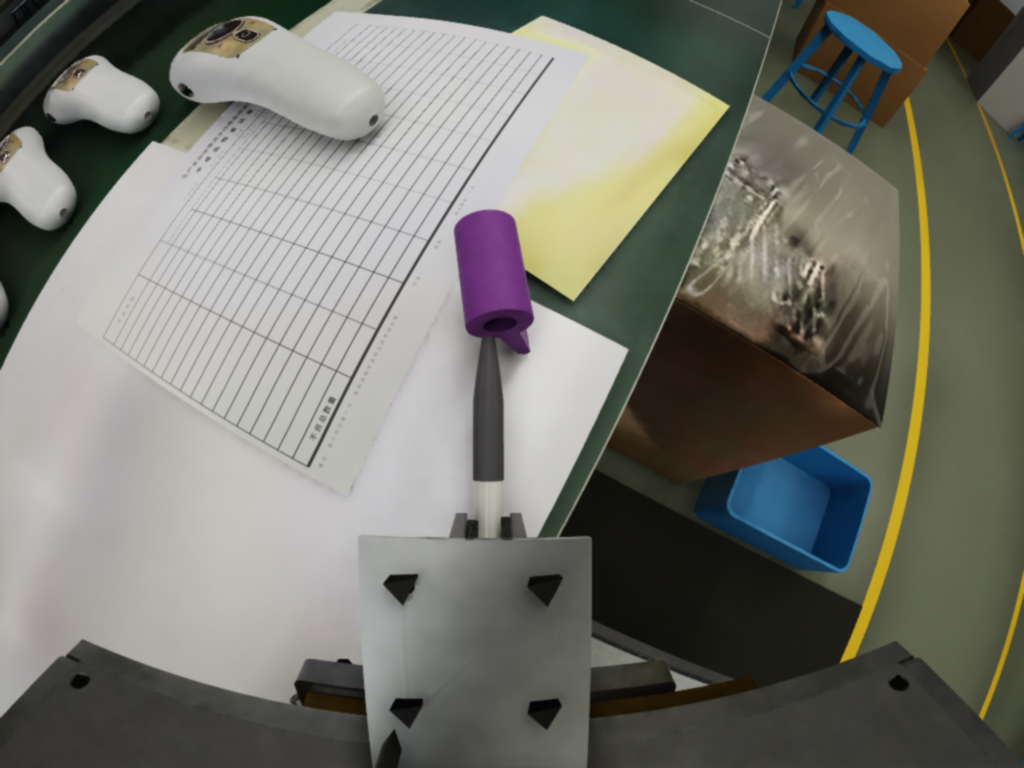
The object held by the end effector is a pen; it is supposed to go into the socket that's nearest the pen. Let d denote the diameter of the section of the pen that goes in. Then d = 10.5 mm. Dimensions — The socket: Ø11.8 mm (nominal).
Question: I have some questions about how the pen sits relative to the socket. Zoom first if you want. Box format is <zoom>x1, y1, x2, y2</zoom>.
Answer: <zoom>380, 290, 560, 470</zoom>
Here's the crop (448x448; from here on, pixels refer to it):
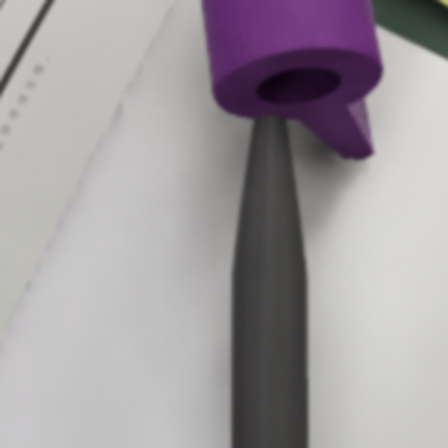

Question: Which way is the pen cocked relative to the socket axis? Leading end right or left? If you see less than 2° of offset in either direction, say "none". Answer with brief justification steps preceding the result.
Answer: Leading end at (269, 116)
30 mm back along its center line: (269, 333)
If it were straight, that would be at (300, 326)
The difference has a component of 33.2 px left
At about 7.47 px/mm, that's 33.2 / 7.47 = 4.4 mm
Its rear end leans asin(4.4 / 30) = 8° that way, so its leading end points right
=> right

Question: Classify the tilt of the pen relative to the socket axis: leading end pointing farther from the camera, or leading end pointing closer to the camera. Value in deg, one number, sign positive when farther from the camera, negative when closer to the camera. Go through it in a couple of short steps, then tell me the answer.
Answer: If it were straight, the pen would be seen about 67° from end-on
It's seen about 79° from end-on
Its rear end leans 79 - 67 = 12° farther from the camera, so its leading end points closer to the camera
=> -12

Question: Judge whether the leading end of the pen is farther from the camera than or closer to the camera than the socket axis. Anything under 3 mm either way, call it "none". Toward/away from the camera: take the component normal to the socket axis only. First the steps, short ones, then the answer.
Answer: Leading end at (269, 116), socket at (298, 86)
Gap along the axis ≈ 3.1 mm
Pushed straight in, it lands at (266, 96)
Its miss has a component of 4.8 px farther from the camera
Scale that way ≈ 2.88 px/mm
Offset = 4.8 / 2.88 = 1.7 mm
=> none

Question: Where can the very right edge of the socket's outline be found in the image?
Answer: (341, 80)

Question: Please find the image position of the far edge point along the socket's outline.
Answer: (300, 103)

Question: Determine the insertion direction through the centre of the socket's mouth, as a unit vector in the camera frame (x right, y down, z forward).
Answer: [-0.15, -0.95, 0.28]

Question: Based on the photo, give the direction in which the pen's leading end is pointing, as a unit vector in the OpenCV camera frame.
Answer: [0.00, -1.00, 0.08]
